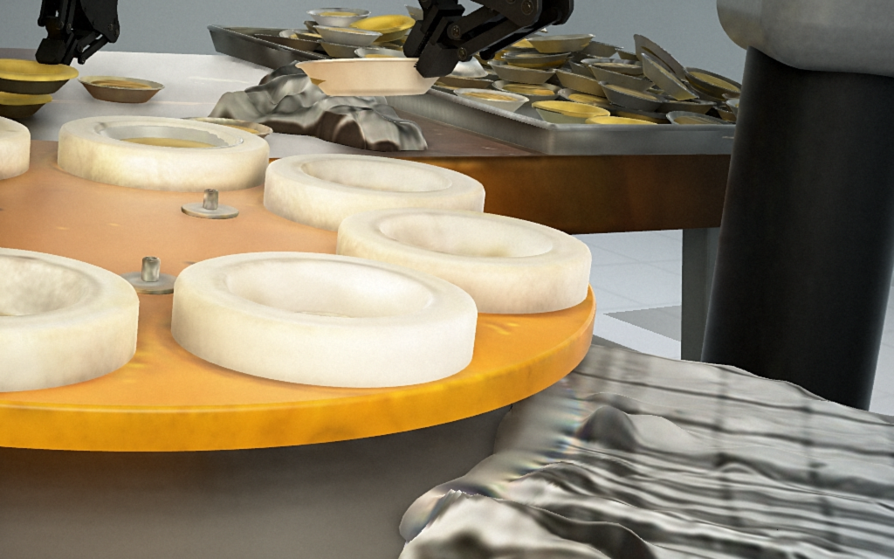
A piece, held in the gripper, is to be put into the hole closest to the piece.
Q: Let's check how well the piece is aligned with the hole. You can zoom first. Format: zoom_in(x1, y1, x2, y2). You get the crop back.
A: zoom_in(200, 0, 500, 300)
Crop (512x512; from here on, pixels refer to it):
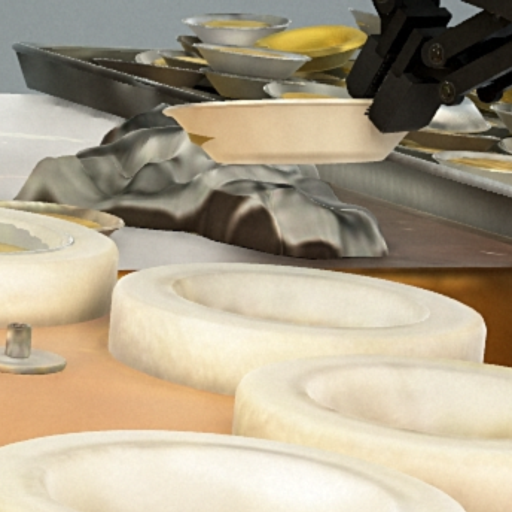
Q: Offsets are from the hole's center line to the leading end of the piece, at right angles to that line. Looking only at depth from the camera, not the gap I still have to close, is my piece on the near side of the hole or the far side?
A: It's on the far side.
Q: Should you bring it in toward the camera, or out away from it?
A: In toward the camera
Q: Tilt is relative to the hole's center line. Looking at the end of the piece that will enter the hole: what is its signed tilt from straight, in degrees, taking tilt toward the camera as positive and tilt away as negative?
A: 9°
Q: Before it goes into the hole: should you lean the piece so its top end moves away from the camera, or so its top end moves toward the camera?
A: toward
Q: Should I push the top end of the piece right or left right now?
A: Right
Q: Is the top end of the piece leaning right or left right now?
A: Left
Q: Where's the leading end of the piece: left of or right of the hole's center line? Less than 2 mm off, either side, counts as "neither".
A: left
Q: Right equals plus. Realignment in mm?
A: 4 mm
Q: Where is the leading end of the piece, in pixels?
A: (299, 161)
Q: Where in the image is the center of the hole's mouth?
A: (301, 301)
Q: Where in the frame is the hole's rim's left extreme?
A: (174, 287)
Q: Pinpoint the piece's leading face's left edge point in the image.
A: (210, 162)
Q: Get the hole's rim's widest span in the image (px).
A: 251 px
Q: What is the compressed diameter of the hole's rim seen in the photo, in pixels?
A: 43 px
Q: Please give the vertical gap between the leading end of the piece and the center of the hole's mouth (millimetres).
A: 37 mm
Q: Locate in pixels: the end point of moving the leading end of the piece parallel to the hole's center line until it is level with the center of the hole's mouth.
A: (286, 294)
